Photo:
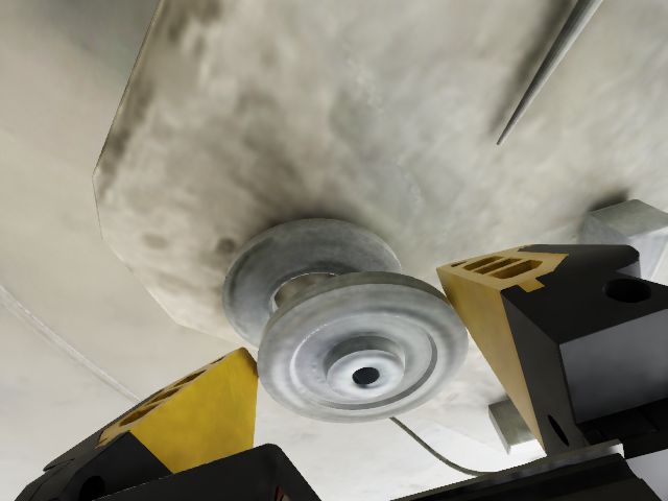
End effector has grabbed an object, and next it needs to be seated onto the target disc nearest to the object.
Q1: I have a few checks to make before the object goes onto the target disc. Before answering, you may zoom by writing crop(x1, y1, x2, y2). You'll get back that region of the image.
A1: crop(160, 131, 530, 501)
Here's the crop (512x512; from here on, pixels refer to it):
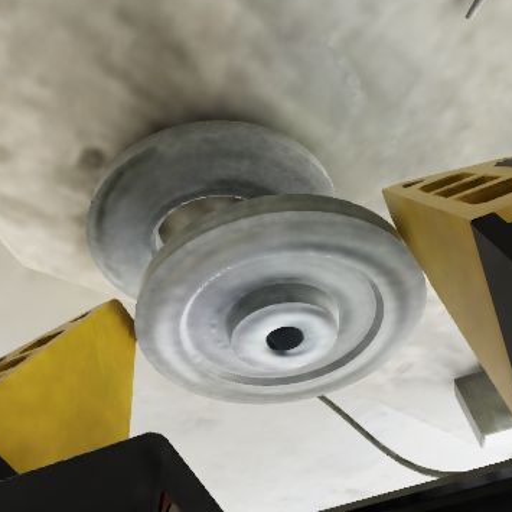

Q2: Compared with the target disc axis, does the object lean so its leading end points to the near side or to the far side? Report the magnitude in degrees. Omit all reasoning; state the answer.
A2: 4 degrees to the far side

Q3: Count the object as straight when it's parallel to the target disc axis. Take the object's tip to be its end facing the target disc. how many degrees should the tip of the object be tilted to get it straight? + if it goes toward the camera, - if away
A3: +4°

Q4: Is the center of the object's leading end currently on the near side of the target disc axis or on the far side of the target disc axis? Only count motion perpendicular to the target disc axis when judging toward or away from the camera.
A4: far side

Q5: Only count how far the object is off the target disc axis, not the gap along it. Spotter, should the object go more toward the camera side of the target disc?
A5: Yes

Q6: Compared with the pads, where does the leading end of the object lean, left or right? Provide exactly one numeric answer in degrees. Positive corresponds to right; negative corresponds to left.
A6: 0

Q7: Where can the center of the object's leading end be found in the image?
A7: (278, 306)

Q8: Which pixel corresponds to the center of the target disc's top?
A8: (217, 246)

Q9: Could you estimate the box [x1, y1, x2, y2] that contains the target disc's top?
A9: [93, 146, 335, 317]

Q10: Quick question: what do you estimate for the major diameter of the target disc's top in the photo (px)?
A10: 242

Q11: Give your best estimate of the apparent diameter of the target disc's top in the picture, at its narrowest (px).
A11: 170

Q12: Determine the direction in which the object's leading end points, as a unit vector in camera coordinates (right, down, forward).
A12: [-0.07, -0.53, 0.85]

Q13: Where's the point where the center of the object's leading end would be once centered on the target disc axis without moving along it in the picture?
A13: (221, 301)

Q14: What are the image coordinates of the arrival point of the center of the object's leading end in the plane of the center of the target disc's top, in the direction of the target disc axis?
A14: (268, 252)

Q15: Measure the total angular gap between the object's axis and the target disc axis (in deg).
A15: 4
